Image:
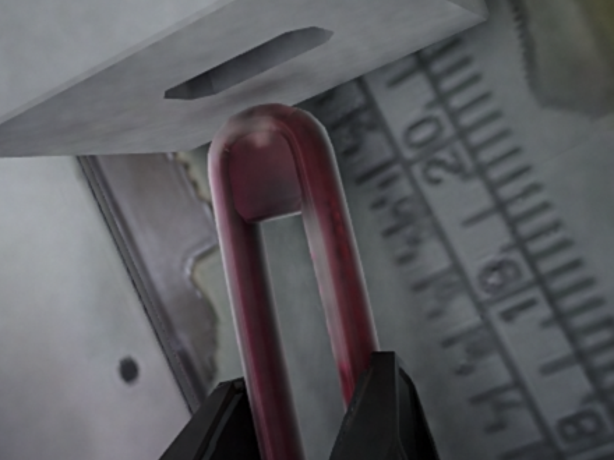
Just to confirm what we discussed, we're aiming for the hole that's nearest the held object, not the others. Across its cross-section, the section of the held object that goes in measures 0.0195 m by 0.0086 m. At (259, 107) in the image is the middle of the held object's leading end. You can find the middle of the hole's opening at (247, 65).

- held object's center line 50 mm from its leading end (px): (325, 442)
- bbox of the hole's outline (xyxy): [163, 27, 335, 99]
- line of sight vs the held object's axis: 79 degrees
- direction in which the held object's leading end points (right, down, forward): [-0.19, -0.98, 0.07]
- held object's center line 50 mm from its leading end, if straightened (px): (367, 431)
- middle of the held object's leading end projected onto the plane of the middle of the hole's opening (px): (254, 92)
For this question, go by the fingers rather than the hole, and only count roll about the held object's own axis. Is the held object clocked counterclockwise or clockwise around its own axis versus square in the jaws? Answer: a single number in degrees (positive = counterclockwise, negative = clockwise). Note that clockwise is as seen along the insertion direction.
-7
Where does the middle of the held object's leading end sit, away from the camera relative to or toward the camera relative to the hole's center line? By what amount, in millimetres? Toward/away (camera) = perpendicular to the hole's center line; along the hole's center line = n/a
away, 16.3 mm
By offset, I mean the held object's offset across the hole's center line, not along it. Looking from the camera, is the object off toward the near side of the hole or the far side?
Far side
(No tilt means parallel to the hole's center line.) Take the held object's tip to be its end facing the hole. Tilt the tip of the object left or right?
Left
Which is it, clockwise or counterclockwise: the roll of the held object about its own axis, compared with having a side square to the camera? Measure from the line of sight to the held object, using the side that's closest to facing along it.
counterclockwise
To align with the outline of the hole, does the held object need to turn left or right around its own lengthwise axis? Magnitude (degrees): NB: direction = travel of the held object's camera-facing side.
left, 5 degrees
